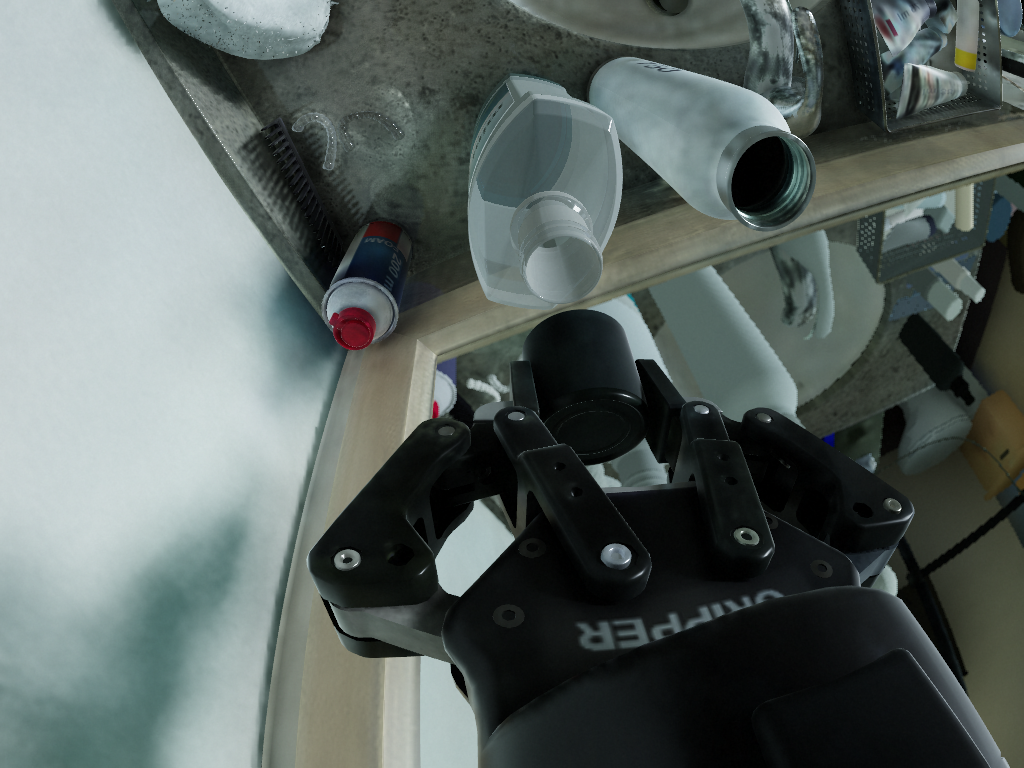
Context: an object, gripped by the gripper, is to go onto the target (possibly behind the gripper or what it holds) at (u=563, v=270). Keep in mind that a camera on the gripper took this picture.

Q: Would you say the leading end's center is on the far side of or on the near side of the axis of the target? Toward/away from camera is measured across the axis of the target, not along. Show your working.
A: Leading end at (575, 349), target at (563, 270)
Gap along the axis ≈ 32.7 mm
Pushed straight on, it lands at (562, 304)
Its miss has a component of 31.8 px to the far side
Scale that way ≈ 1.95 px/mm
Offset = 31.8 / 1.95 = 16.3 mm
Answer: far side
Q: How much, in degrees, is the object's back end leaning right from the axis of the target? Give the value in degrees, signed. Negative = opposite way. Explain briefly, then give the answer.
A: Leading end at (575, 349)
30 mm back along its center line: (586, 409)
If it were straight, that would be at (589, 404)
The difference has a component of 3.6 px left
At about 2.9 px/mm, that's 3.6 / 2.9 = 1.2 mm
Its back end leans asin(1.2 / 30) = 2° that way, so its leading end points right
Answer: -2
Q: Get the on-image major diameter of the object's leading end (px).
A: 106 px
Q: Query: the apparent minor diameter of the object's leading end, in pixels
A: 75 px
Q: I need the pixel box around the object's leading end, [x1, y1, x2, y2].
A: [521, 308, 626, 385]
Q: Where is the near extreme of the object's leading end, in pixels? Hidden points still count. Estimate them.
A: (563, 310)
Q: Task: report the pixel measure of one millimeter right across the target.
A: 2.4
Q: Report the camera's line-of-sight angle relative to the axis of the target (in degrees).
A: 30°
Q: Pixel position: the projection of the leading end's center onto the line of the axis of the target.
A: (576, 314)
